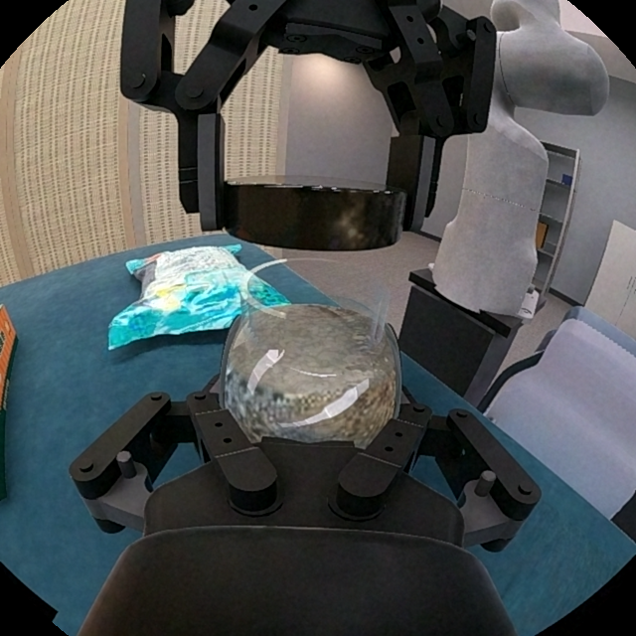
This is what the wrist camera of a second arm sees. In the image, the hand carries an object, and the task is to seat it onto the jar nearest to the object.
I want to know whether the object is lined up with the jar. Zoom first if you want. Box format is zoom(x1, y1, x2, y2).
zoom(120, 100, 440, 420)
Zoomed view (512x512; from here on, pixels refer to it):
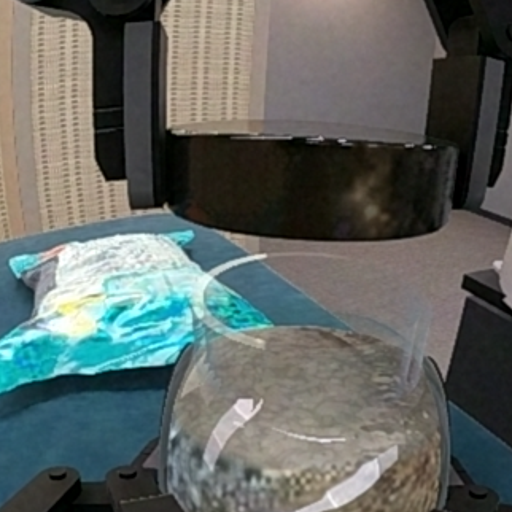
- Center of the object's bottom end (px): (308, 200)
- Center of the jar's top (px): (312, 291)
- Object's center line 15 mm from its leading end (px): (312, 136)
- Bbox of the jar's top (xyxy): [191, 251, 430, 356]
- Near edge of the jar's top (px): (309, 356)
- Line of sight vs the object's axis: 77°
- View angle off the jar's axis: 66°
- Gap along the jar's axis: 22.8 mm
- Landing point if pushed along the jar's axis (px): (302, 288)
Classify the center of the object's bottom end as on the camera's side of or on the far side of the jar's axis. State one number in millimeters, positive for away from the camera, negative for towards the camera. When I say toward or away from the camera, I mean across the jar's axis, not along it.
1.5
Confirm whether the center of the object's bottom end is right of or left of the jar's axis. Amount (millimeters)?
Left, 2.4 mm
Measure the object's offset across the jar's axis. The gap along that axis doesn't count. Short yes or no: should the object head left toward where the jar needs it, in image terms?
No
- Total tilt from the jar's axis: 0°
